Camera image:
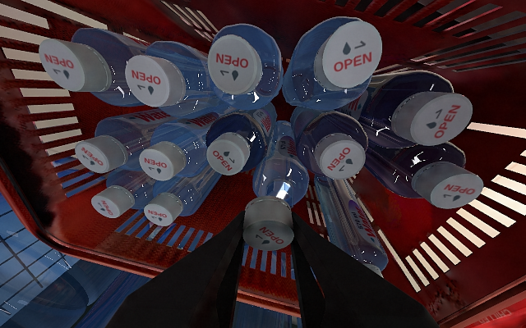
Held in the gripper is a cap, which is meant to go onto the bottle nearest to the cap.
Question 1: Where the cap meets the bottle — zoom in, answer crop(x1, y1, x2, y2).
crop(210, 130, 340, 260)
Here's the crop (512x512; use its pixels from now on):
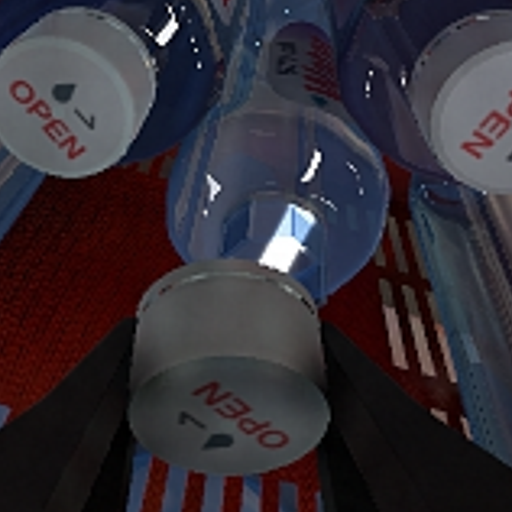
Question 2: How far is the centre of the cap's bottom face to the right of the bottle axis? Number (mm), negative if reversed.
-8
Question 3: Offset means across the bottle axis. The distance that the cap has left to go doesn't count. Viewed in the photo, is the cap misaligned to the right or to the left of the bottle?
Left
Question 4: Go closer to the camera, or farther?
Farther.
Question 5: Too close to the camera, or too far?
Too close.
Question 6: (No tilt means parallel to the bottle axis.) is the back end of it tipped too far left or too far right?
right
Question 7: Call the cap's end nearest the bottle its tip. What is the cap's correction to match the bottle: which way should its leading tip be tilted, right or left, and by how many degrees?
Right, 6 degrees
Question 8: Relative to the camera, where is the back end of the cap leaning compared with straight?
Away from the camera
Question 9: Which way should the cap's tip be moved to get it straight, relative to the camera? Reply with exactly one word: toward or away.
away
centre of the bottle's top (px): (271, 282)
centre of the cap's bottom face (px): (226, 322)
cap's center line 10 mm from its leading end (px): (227, 370)
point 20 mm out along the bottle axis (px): (268, 349)
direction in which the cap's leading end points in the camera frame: [0.01, -0.54, 0.84]
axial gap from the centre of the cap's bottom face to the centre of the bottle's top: 27 mm
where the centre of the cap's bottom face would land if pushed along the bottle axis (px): (238, 234)
